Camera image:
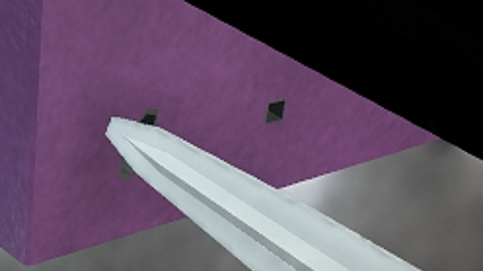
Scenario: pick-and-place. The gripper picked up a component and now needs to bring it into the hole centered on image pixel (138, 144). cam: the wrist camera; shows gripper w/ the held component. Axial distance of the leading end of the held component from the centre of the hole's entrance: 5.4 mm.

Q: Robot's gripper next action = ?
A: Tilt the component's tail end 4° to the near side, pivoting on its leading end. Shift the component 11 mm to the far side. Then guide it straight in.
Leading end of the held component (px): (112, 125)
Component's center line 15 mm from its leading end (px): (219, 198)
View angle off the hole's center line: 49°
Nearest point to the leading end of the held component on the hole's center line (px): (171, 166)
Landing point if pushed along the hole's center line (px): (77, 101)
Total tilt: 4°
